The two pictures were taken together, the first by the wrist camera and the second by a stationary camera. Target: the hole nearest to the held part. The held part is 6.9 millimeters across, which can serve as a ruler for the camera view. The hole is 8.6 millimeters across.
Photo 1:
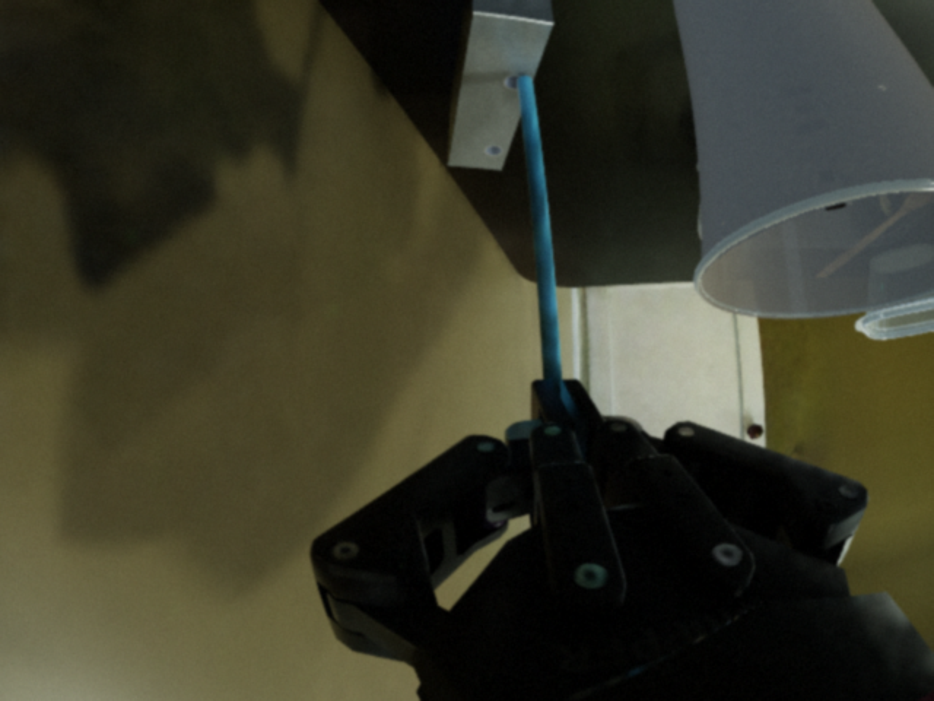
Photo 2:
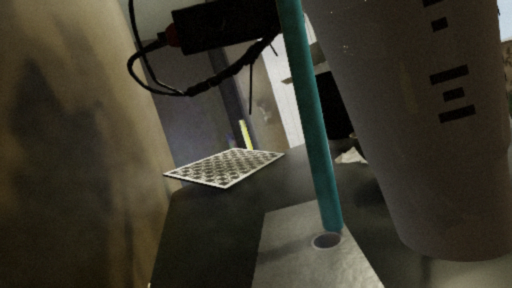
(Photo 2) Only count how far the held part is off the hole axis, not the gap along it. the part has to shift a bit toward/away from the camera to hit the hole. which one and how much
toward, 4.6 mm
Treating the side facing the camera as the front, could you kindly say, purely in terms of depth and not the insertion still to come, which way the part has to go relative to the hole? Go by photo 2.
Toward the front
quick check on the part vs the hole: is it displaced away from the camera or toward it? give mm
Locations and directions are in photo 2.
away from the camera, 4.6 mm
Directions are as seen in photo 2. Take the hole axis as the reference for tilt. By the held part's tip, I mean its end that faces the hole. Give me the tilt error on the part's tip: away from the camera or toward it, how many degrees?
Away from the camera, 4°
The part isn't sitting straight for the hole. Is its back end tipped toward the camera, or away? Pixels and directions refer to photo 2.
Toward
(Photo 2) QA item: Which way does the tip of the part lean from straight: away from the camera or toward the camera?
The tip leans 4° away from the camera.
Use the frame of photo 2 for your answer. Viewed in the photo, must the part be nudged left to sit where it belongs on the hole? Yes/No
Yes
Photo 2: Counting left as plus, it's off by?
-3.2 mm
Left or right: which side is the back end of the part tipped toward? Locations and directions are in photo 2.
Right
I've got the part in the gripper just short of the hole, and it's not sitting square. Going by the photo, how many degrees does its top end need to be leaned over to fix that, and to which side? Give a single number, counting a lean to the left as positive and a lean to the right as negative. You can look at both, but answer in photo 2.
5°
